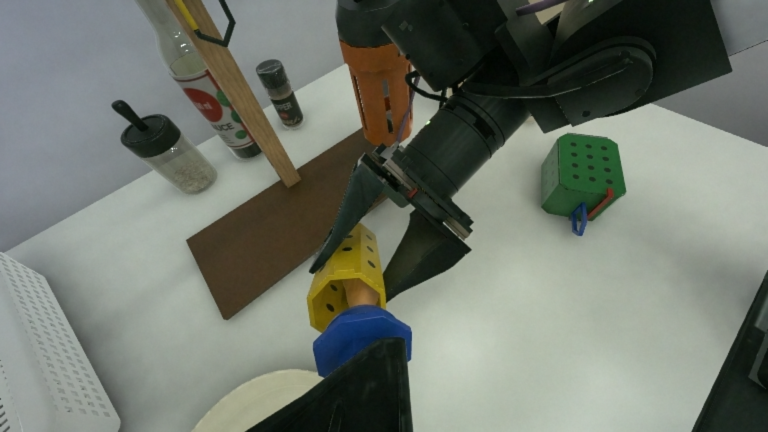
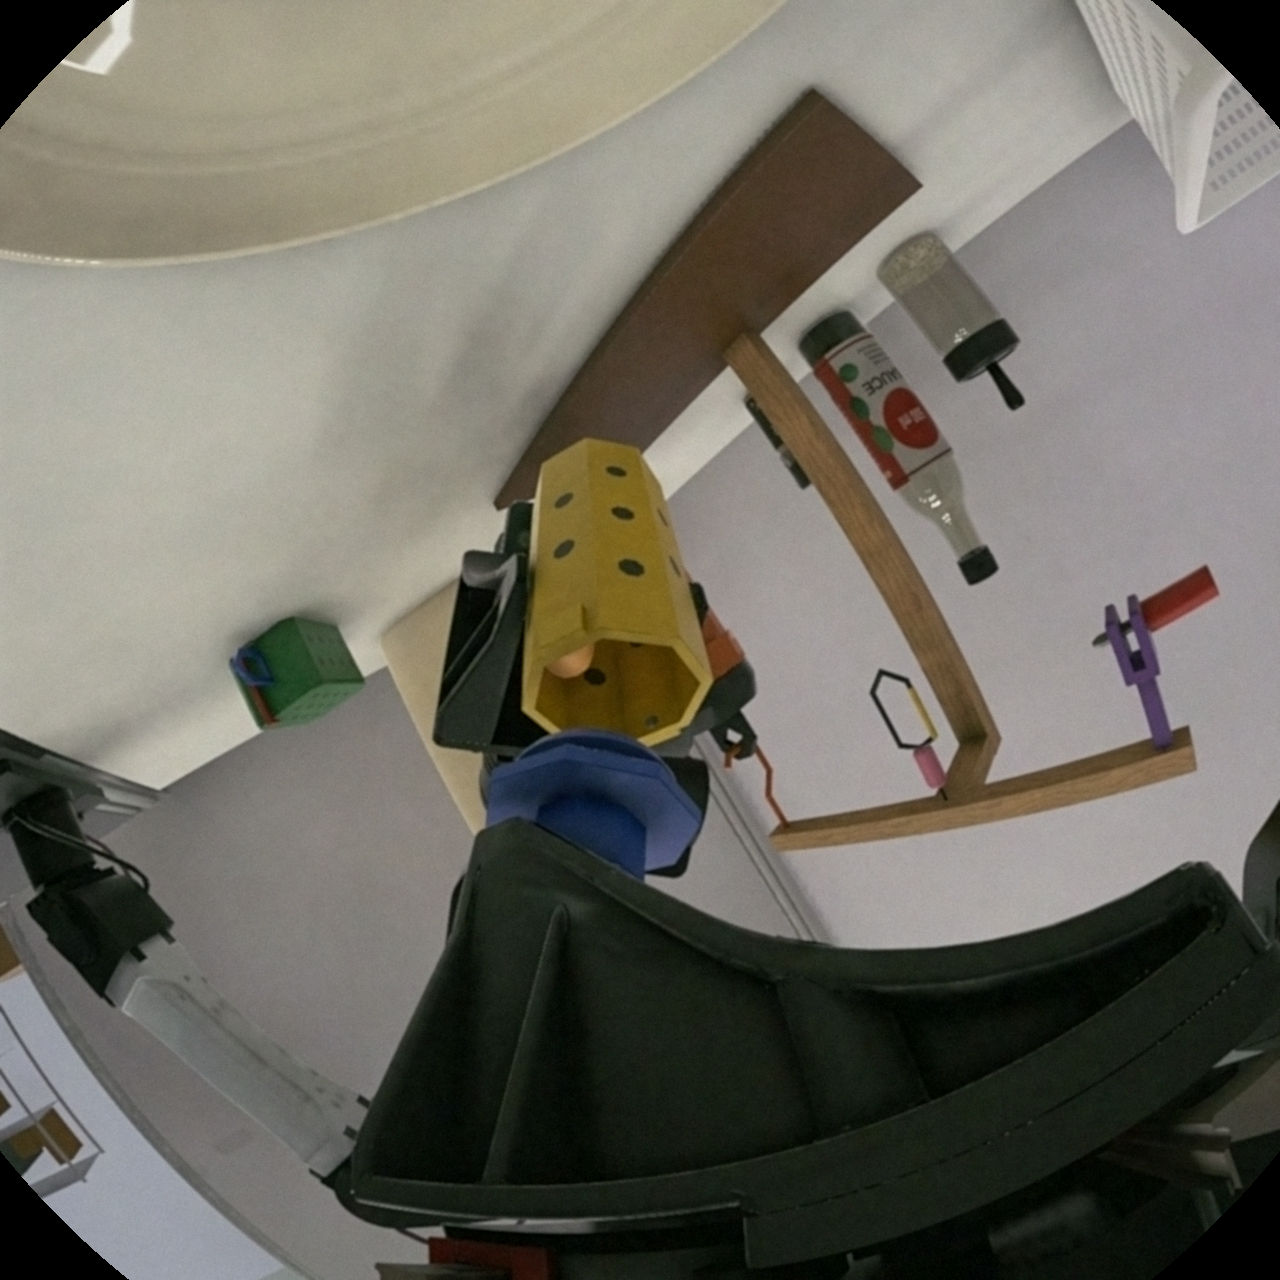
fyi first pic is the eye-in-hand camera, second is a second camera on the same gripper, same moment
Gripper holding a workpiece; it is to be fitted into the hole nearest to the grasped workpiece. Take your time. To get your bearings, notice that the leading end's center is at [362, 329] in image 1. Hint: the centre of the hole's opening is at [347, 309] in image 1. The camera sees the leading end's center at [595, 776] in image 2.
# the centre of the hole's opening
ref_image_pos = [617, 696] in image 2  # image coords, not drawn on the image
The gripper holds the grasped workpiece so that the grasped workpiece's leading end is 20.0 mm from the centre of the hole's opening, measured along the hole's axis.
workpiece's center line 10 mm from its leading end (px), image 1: [363, 345]
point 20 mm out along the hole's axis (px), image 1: [345, 332]
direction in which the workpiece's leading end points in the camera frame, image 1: [-0.17, -0.43, 0.89]
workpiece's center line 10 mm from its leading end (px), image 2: [590, 810]
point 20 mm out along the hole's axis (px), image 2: [624, 762]
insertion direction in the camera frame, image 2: [-0.11, -0.71, 0.70]
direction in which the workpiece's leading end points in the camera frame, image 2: [0.04, -0.63, 0.78]
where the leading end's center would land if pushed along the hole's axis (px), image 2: [590, 710]
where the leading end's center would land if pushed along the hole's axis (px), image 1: [361, 306]

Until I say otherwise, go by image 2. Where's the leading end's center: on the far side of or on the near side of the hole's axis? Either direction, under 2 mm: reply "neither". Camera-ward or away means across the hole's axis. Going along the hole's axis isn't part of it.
far side

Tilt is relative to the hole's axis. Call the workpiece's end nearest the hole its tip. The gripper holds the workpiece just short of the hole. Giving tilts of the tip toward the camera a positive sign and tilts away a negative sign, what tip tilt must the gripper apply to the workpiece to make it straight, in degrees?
+7°

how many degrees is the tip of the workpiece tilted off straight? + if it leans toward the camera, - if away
-7°

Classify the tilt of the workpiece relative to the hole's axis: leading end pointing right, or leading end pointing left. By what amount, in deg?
9 degrees right

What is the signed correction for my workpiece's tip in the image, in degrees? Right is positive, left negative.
-9°

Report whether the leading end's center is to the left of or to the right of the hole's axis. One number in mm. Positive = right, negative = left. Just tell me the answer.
-7.1

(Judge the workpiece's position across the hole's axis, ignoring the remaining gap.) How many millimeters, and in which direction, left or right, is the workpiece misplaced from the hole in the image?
7.1 mm, left

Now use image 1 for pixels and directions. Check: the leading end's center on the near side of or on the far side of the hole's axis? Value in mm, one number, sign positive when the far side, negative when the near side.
-1.7

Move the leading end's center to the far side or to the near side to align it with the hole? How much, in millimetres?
1.7 mm to the far side
